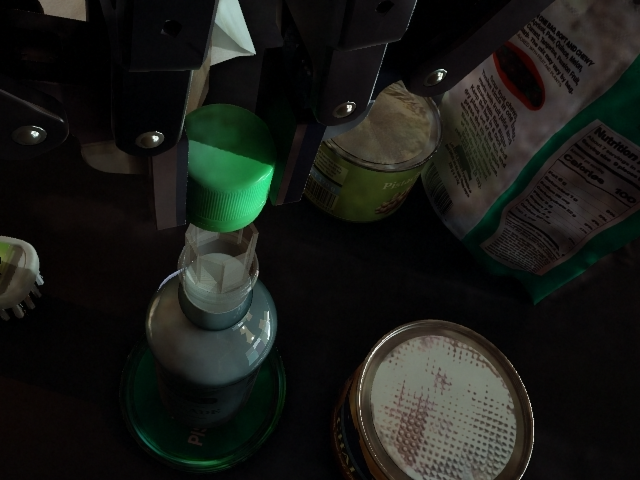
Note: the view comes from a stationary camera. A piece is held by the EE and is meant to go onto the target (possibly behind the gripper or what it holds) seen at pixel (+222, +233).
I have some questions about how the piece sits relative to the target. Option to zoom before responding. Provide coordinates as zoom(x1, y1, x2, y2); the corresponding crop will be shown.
zoom(100, 100, 330, 330)
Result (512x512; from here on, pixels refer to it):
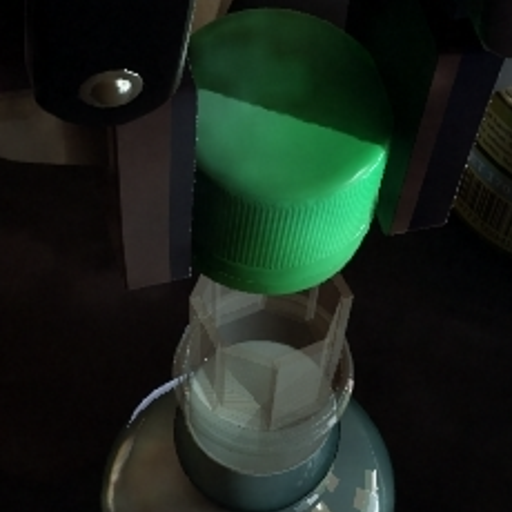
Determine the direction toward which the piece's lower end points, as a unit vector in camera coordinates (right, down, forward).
[-0.22, 0.41, 0.88]
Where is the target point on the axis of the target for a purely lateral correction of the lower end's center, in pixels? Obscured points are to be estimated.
(278, 245)
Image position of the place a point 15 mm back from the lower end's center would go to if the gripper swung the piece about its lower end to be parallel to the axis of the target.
(272, 127)
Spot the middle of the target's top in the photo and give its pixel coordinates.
(272, 297)
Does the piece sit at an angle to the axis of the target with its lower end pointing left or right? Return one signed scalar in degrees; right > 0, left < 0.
-1.3
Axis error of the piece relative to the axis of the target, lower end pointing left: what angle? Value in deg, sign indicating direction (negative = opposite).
1.3
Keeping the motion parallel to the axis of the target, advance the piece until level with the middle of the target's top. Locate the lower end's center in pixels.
(261, 257)
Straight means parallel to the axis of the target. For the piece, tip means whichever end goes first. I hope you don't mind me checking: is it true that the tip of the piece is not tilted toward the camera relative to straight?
Yes
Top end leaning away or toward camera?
toward
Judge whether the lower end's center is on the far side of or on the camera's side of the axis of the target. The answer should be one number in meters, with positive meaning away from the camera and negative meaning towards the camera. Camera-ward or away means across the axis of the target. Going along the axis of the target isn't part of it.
0.0058
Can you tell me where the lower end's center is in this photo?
(265, 203)
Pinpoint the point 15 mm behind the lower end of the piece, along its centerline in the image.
(274, 137)
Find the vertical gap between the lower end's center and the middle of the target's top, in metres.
0.0125
